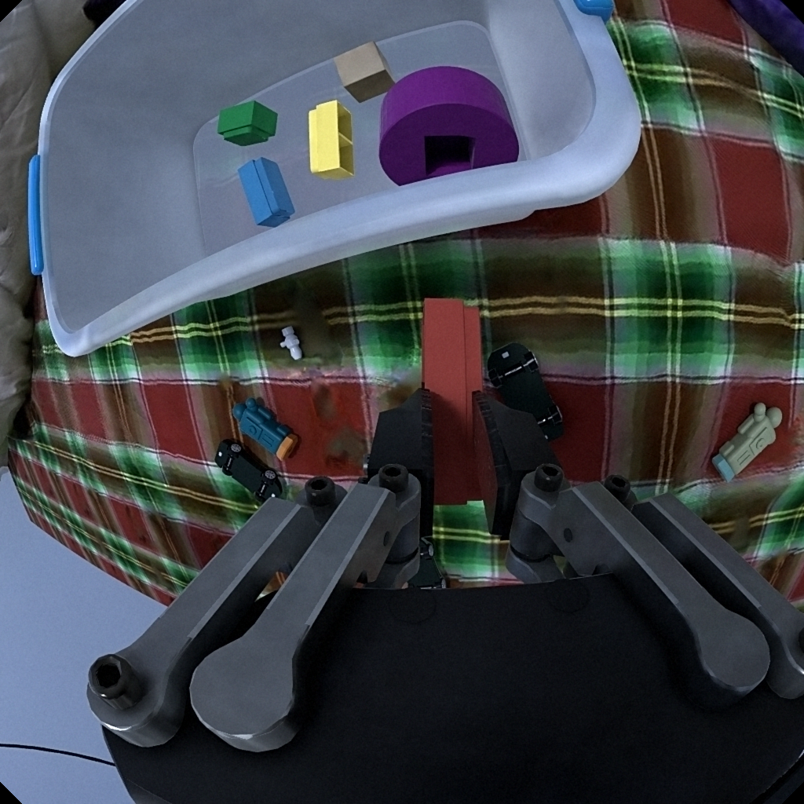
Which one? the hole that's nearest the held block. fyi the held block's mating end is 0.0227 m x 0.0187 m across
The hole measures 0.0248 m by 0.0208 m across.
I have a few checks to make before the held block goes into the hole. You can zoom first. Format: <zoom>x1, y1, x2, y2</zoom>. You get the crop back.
<zoom>180, 80, 670, 570</zoom>
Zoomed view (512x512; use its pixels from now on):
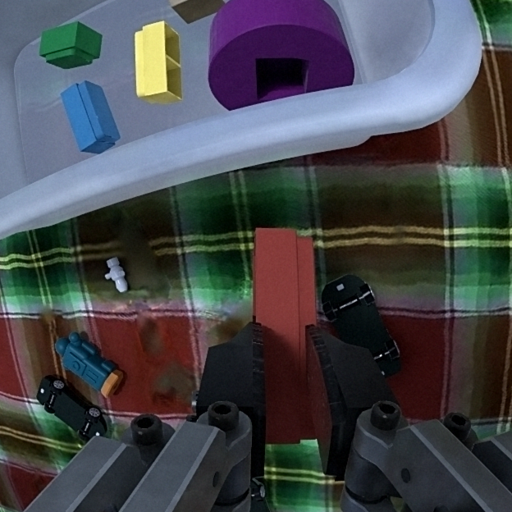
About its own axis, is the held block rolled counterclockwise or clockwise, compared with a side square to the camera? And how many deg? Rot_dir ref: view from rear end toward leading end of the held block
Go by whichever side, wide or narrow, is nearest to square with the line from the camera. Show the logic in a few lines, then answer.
Across its leading end, its midline runs from [254, 242] to [307, 244]
Square to the camera, that would run from [254, 243] to [307, 242]
So it's rolled about 7° clockwise
=> 7° clockwise
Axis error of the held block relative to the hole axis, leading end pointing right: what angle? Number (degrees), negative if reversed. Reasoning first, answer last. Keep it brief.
Leading end at [281, 243]
50 mm back along its center line: [282, 389]
If it were straight, that would be at [288, 389]
The difference has a component of 5.3 px left
At about 3.12 px/mm, that's 5.3 / 3.12 = 1.7 mm
Its rear end leans asin(1.7 / 50) = 2° that way, so its leading end points right
=> 2
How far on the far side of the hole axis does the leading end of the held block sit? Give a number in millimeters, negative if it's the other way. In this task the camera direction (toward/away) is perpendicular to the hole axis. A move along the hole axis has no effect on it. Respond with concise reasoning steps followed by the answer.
Leading end at [281, 243], hole at [282, 79]
Gap along the axis ≈ 70.9 mm
Pushed straight in, it lands at [268, 95]
Its miss has a component of 14.8 px away from the camera
Scale that way ≈ 1.62 px/mm
Offset = 14.8 / 1.62 = 9.1 mm
=> 9.1
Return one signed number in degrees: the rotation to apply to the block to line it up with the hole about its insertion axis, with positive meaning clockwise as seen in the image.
-4
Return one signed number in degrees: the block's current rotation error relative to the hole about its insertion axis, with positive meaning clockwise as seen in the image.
4
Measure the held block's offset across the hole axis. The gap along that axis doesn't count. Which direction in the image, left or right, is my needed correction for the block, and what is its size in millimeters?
Right, 6.3 mm
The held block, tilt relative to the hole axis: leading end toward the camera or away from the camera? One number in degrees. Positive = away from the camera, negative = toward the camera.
1
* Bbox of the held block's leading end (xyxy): [253, 228, 311, 255]
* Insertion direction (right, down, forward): [-0.02, -0.98, 0.18]
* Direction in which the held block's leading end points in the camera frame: [0.02, -0.98, 0.19]
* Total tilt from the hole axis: 2°
